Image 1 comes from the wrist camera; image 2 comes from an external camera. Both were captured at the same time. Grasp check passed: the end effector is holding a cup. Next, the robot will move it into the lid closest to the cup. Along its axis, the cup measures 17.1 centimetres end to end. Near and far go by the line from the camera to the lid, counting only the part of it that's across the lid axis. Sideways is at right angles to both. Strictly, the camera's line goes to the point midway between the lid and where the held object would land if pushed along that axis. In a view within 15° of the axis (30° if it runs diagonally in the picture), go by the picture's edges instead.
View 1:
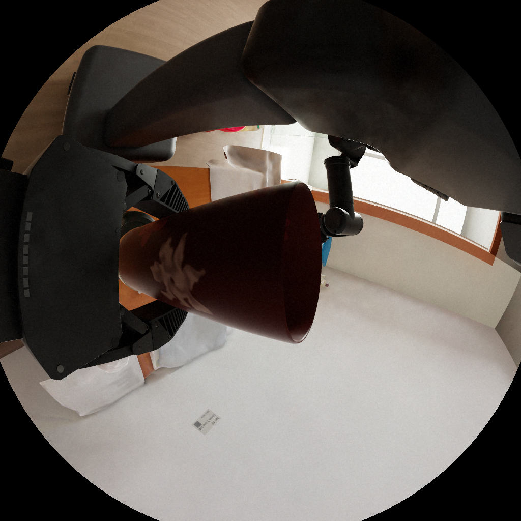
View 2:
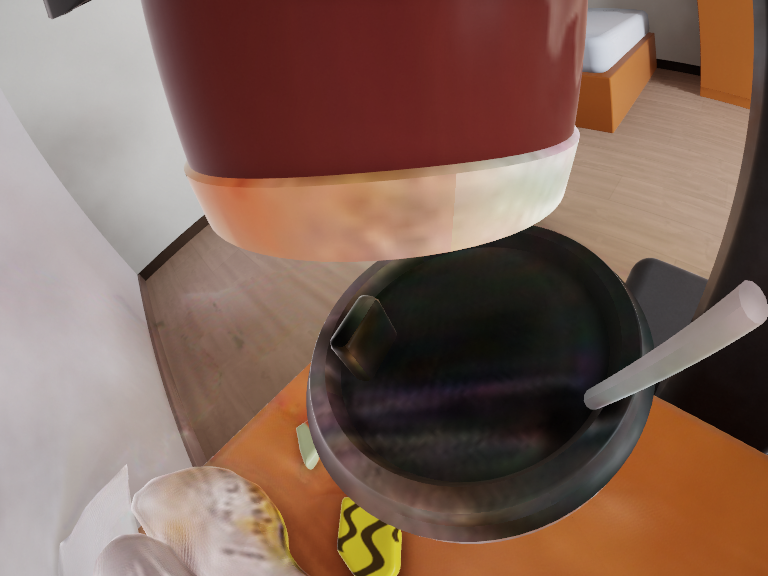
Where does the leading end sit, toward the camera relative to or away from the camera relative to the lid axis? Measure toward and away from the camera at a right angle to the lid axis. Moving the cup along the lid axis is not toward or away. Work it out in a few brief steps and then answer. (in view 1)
View 1: leading end at (140, 259), lid at (135, 248)
View 2: leading end at (383, 168), lid at (465, 330)
Let g be the gap along the axis, d the offset away from view 1's camera, and s the offset downward in view 1
s ≈ 6.1 mm
In view 1 it looks 10.6 mm out along the axis: 0.49 g + 0.87 d - 0.02 s = 10.6
In view 2 it looks 31.7 mm out along the axis: 0.61 g - 0.79 d + 0.11 s = 31.7
Solving: g = 38.6 mm, d = -9.4 mm
Final answer: Toward
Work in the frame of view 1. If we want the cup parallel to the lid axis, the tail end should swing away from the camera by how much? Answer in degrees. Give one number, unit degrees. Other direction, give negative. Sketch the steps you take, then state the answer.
Leading end at (140, 259)
50 mm back along its center line: (166, 259)
If it were straight, that would be at (164, 276)
The difference has a component of 6.0 px toward the camera
At about 0.86 px/mm, that's 6.0 / 0.86 = 7.0 mm
Its tail end leans asin(7.0 / 50) = 8° that way, so its leading end points away from the camera
Final answer: 8
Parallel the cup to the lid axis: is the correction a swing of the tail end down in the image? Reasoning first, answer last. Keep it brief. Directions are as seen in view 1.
Leading end at (140, 259)
50 mm back along its center line: (166, 259)
If it were straight, that would be at (164, 276)
The difference has a component of 14.5 px up in the image
At about 1.13 px/mm, that's 14.5 / 1.13 = 12.8 mm
Its tail end leans asin(12.8 / 50) = 15° that way, so its leading end points down in the image
Final answer: Yes
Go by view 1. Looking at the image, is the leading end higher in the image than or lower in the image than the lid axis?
Lower
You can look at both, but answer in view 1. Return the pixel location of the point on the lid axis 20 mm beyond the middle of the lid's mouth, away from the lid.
(141, 253)
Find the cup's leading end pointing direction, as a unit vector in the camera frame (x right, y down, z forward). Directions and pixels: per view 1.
[-0.89, -0.02, 0.45]
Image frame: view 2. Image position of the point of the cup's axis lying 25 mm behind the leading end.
(370, 31)
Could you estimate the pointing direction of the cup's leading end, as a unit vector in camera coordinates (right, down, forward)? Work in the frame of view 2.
[0.08, 0.79, 0.61]
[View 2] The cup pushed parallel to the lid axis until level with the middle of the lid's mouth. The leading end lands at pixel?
(437, 304)
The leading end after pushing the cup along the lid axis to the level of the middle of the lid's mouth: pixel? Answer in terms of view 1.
(127, 249)
